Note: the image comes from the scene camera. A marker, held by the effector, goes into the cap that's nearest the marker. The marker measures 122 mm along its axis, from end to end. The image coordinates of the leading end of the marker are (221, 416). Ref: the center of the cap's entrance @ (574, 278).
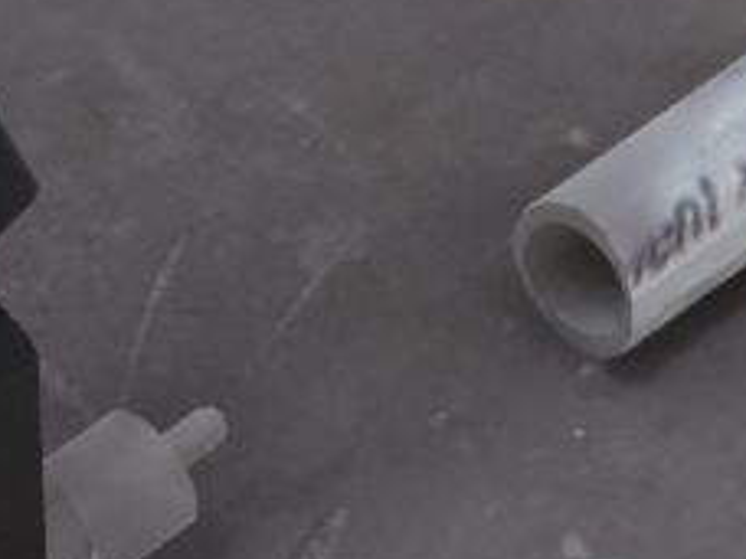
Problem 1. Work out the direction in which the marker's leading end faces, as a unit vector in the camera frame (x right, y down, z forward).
[0.69, -0.54, 0.49]
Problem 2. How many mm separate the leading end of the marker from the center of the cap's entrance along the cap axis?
35.3 mm
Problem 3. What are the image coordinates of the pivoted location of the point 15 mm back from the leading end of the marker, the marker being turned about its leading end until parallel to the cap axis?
(80, 514)
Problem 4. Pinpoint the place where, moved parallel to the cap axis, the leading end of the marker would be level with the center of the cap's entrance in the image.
(539, 196)
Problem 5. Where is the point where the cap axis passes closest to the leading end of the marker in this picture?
(259, 500)
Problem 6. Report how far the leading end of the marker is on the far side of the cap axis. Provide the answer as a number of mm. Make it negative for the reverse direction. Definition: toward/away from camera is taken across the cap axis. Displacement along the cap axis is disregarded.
-3.4
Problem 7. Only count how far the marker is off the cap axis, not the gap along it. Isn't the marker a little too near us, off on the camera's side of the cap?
Yes
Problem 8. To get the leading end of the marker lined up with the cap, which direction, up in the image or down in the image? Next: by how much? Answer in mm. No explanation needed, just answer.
down, 7.3 mm
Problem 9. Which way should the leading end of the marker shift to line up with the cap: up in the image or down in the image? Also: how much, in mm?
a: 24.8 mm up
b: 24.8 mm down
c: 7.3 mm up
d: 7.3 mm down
d
